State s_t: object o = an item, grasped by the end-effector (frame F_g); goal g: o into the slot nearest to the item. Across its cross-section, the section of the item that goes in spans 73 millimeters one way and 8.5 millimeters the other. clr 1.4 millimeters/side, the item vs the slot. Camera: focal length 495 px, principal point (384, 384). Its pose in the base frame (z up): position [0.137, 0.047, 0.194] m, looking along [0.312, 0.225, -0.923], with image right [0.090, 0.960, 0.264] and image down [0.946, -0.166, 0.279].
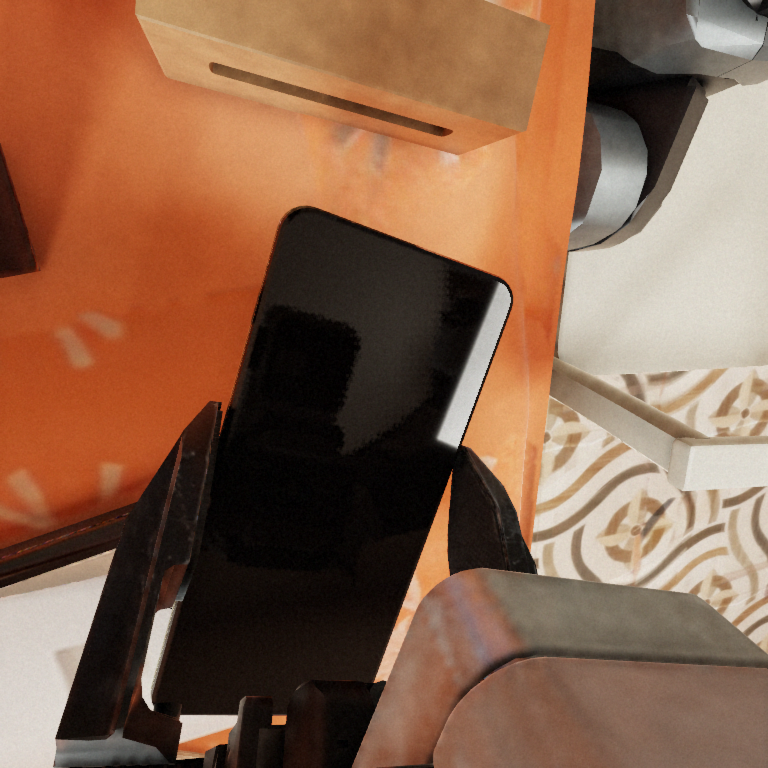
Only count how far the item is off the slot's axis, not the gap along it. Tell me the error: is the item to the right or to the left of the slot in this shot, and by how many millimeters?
To the right, 27.9 millimeters

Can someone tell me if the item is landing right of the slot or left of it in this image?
It's landing right of it.

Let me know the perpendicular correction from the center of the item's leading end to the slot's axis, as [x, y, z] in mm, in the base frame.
[-6.0, -20.8, -30.8]

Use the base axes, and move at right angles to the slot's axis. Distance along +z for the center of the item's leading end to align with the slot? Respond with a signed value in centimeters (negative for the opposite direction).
-3.08

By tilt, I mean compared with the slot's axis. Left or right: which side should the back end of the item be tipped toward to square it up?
Right

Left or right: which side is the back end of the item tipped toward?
Left

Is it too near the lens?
Yes

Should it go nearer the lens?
No

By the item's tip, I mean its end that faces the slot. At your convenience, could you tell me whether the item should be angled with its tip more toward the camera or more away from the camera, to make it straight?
Toward

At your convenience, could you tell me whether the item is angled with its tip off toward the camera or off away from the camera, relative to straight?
Away

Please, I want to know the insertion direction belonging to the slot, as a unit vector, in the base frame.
[-0.96, 0.28, 0.00]

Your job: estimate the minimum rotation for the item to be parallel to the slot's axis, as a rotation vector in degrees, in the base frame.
[0, 1, 8]
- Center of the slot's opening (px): (338, 103)
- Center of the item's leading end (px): (411, 243)
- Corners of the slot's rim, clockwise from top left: (207, 60), (456, 131), (443, 137), (210, 72)
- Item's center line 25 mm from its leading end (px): (383, 327)
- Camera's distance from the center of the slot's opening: 17.6 cm
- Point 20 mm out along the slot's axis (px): (328, 171)
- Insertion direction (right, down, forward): [0.18, -0.95, -0.24]
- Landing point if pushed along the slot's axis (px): (438, 97)
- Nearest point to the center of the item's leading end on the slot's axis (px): (320, 229)
